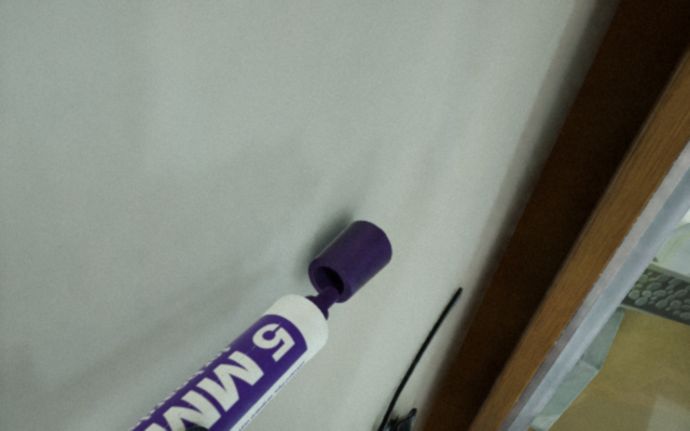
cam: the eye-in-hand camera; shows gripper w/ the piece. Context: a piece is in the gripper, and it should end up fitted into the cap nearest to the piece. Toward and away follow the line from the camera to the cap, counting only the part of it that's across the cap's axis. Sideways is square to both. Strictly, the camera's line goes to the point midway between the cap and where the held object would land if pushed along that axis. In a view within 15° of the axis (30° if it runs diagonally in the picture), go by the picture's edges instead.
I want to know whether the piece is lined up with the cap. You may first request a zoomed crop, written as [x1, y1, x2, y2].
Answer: [260, 240, 410, 390]
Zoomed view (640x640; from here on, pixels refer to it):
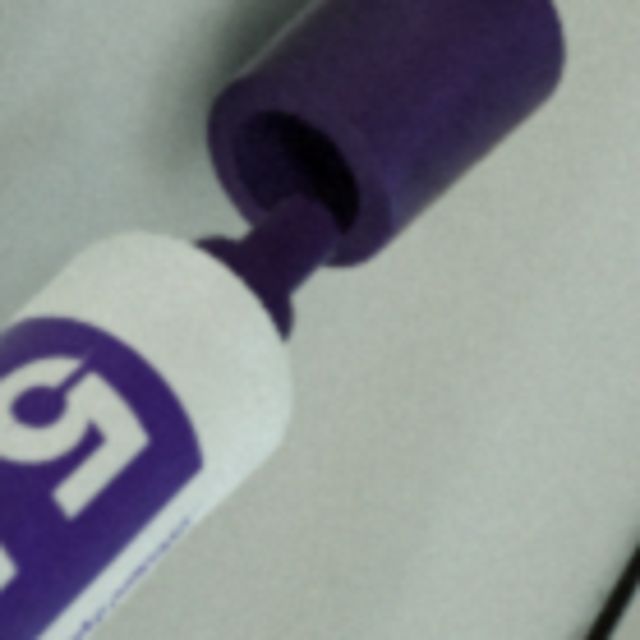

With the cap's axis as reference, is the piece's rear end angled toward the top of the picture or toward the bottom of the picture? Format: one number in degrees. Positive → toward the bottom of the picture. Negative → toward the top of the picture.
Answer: 0

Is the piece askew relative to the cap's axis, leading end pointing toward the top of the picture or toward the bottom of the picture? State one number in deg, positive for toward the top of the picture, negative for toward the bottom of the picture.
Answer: 0

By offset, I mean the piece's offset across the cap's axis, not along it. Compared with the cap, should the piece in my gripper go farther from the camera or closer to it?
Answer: It should go farther from the camera.

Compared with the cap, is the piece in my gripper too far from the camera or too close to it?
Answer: It's too close to the camera.

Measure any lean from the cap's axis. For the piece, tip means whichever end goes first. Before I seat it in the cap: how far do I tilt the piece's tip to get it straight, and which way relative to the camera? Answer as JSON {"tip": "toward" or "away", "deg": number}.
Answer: {"tip": "toward", "deg": 10}

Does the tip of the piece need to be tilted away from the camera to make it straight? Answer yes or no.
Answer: no
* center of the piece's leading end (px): [321, 214]
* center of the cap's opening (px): [295, 175]
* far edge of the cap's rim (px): [260, 208]
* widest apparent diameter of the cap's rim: 153 px
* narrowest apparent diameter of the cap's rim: 97 px
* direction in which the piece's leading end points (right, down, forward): [0.46, -0.35, 0.82]
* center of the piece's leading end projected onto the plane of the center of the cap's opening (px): [384, 153]
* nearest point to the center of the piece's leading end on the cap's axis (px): [231, 234]
